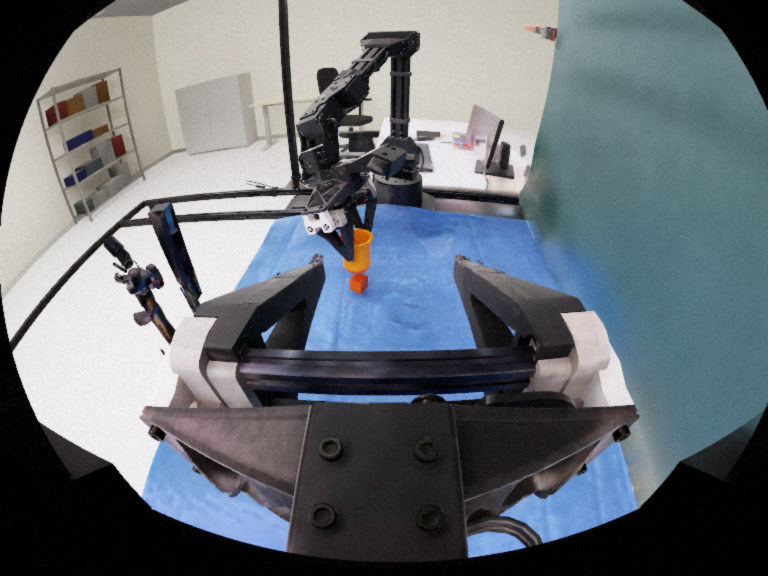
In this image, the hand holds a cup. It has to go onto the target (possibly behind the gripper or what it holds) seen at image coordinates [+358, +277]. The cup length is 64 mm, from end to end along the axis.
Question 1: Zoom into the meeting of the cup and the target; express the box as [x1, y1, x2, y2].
[300, 220, 400, 320]
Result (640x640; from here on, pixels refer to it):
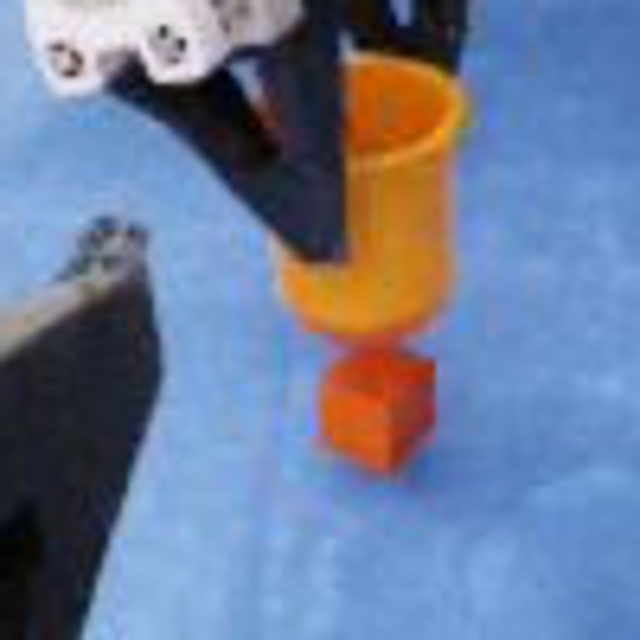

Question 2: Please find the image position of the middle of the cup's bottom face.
x=368, y=306

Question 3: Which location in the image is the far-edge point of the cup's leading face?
x=366, y=266

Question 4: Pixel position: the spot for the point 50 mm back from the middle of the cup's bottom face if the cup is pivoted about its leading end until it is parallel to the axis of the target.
x=360, y=154

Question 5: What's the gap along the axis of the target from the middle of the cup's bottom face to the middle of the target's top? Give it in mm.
16.2 mm

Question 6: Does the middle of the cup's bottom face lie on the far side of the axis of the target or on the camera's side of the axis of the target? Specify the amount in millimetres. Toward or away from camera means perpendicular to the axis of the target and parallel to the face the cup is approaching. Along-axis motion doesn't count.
Hard to tell from this view: probably between 1.0 mm to the far side and 14.0 mm to the far side. I'd look again from closer, or from another side.

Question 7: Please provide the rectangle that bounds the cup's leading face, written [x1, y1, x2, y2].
[299, 266, 436, 347]

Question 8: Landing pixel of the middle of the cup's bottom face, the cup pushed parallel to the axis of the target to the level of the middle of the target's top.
x=370, y=351

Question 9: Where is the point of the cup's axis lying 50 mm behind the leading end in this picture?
x=356, y=152
